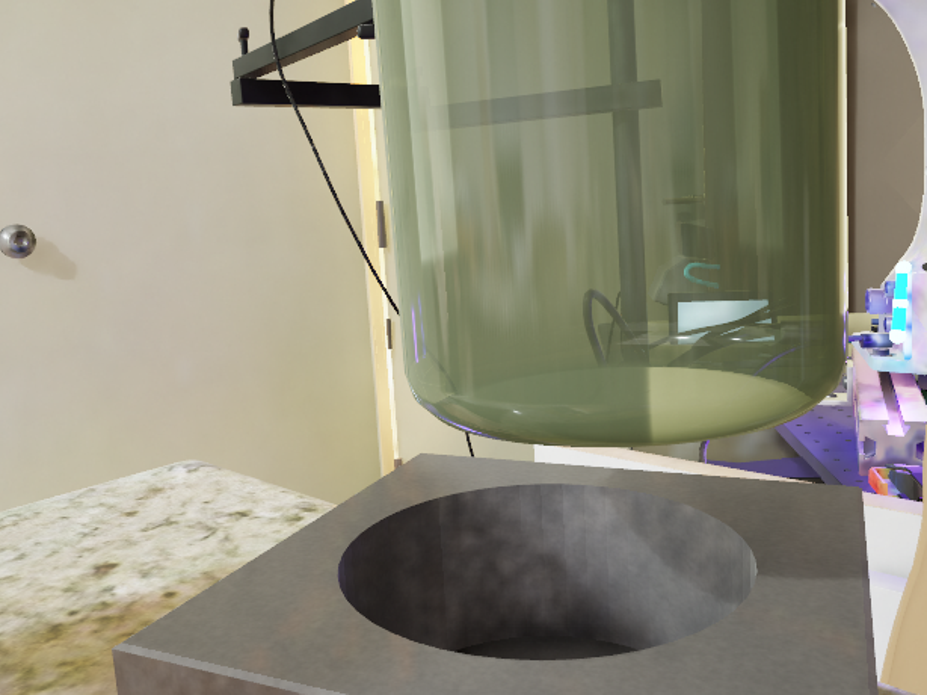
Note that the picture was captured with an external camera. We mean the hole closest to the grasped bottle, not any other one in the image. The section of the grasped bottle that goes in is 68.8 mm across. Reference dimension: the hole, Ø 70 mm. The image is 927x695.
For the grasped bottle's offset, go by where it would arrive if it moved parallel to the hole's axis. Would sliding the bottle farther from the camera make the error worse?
No
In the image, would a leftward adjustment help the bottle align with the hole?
Yes
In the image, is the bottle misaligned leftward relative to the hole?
No
